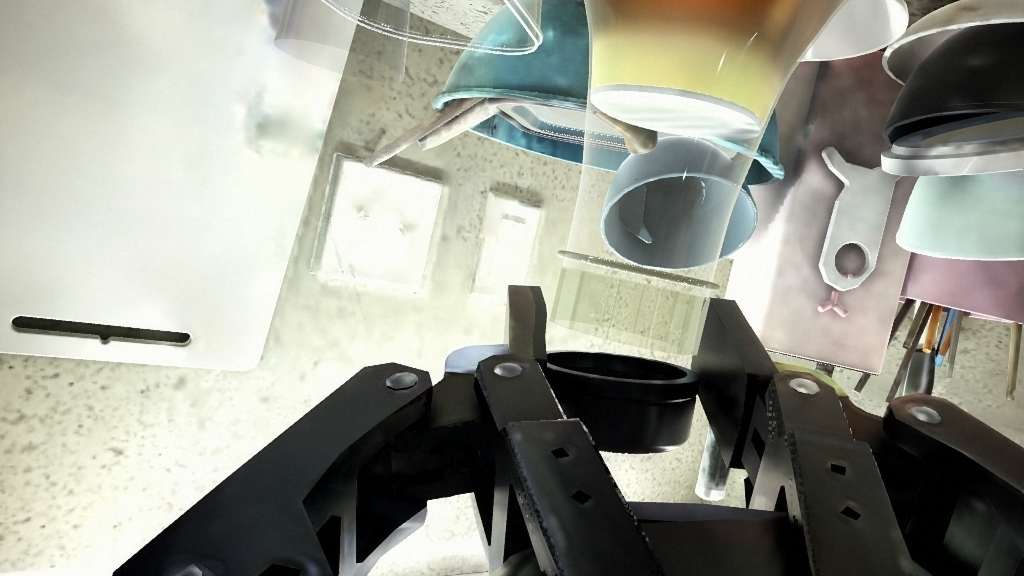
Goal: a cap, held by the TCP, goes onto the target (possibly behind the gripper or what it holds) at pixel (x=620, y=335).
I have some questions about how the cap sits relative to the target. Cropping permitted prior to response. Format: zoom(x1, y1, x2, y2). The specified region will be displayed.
zoom(420, 230, 740, 550)
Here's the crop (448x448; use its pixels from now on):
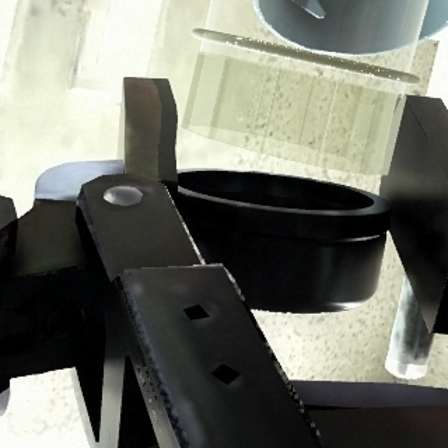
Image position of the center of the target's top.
[280, 148]
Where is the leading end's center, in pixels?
[271, 188]
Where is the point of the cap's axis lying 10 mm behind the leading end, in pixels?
[264, 247]
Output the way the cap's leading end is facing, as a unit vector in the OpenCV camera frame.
[0.10, -0.99, -0.06]
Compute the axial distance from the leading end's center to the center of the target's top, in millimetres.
6.9
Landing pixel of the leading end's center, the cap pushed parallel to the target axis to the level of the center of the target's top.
[280, 148]
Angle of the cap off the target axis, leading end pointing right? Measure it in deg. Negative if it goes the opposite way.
-7
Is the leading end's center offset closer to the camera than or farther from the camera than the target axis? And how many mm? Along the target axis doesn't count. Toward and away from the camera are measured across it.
Can't tell exactly from this view: probably between 5.0 mm closer and 7.0 mm farther. A closer look or another angle would help.
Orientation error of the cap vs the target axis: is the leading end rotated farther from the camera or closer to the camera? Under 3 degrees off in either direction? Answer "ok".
ok
